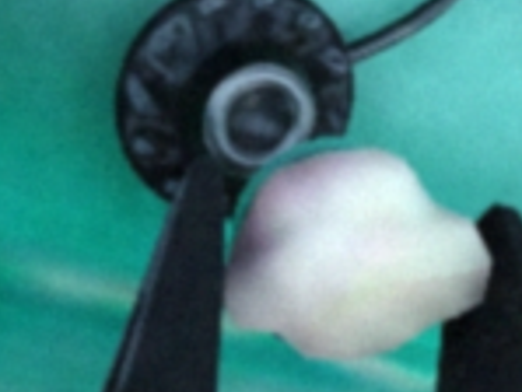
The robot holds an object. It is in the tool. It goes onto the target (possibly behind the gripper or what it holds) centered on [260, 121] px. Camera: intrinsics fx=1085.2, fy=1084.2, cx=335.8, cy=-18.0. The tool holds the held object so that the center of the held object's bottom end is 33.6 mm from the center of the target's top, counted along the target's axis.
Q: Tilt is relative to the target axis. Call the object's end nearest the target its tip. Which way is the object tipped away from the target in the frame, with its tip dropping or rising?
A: rising

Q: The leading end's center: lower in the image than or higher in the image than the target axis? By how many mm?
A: lower, 3.7 mm

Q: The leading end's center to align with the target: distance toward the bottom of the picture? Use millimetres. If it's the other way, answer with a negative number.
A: -3.7

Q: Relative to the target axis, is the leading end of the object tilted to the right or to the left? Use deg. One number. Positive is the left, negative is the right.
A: -12

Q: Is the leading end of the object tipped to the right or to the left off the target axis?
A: right

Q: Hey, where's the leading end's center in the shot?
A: (330, 229)

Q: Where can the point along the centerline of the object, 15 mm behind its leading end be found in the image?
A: (351, 290)

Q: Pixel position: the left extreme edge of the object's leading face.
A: (230, 235)

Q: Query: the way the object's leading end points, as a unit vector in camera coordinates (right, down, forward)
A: [-0.17, -0.24, 0.96]

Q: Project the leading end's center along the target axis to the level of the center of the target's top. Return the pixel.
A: (252, 145)

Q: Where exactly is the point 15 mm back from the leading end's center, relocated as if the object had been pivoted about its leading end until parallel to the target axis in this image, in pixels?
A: (377, 280)
